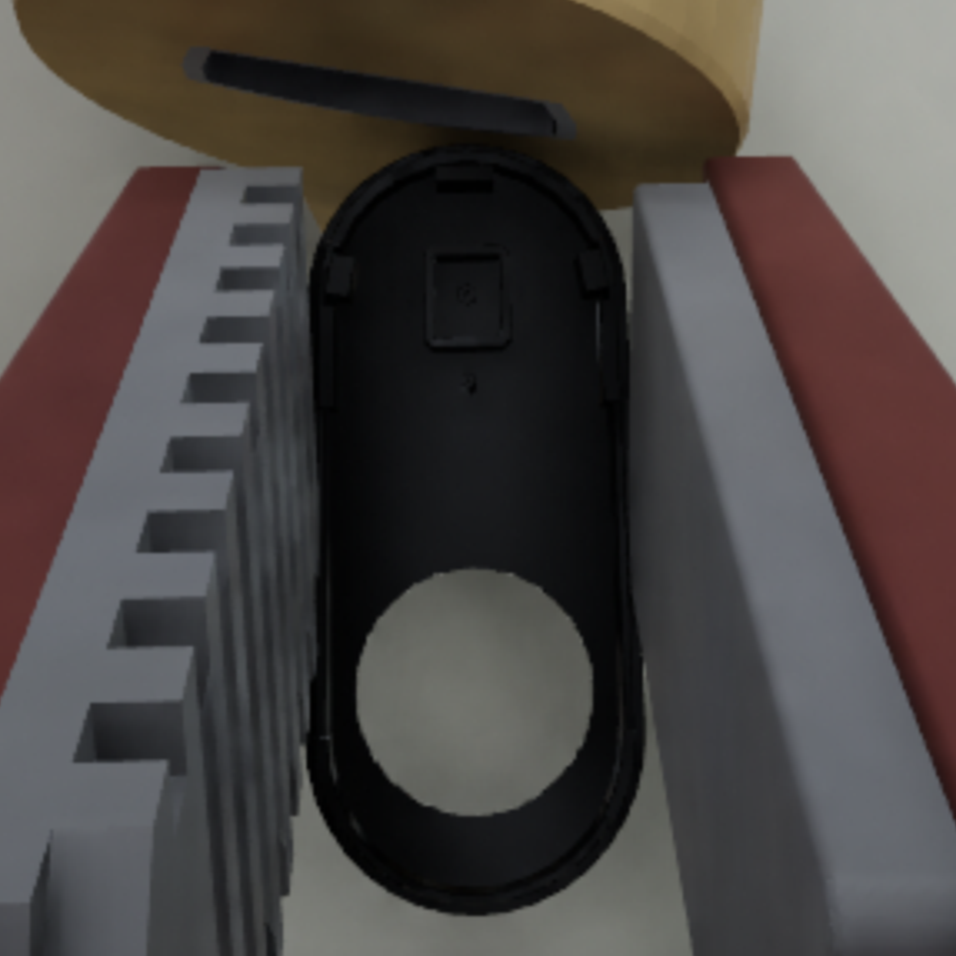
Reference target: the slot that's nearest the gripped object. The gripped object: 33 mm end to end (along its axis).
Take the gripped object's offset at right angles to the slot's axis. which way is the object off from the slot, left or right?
right
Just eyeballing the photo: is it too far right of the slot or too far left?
It's too far right.
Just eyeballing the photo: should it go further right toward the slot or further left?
It should go further left.
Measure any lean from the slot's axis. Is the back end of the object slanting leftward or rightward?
It slants rightward.
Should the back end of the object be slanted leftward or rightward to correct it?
It should be slanted leftward.
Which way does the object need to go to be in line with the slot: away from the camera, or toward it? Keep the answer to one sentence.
It needs to go toward the camera.
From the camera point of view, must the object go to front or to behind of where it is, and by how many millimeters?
To front, 3 mm
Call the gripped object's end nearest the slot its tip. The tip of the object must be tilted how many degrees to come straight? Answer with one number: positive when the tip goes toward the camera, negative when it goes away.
-2.4°
